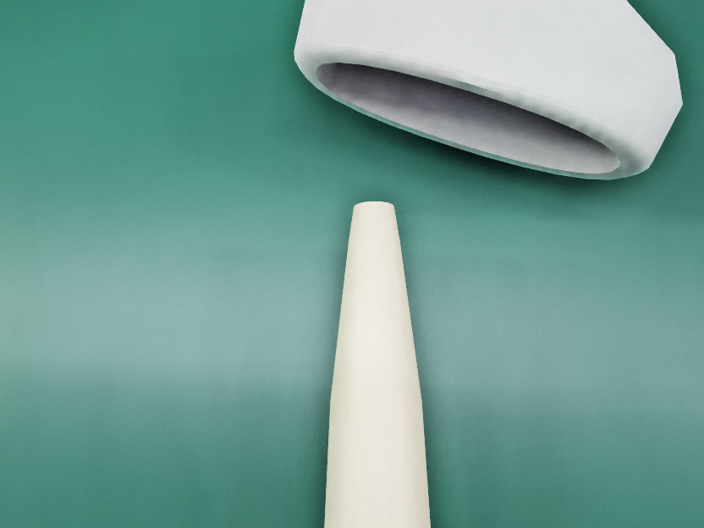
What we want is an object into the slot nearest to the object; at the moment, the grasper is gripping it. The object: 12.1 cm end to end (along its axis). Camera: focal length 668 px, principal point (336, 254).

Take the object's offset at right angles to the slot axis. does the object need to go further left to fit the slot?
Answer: no

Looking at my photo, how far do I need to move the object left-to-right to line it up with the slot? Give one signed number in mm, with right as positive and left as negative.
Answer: +4 mm

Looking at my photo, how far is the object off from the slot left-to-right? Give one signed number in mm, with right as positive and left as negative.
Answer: -4 mm

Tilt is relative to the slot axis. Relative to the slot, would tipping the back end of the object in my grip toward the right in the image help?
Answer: No
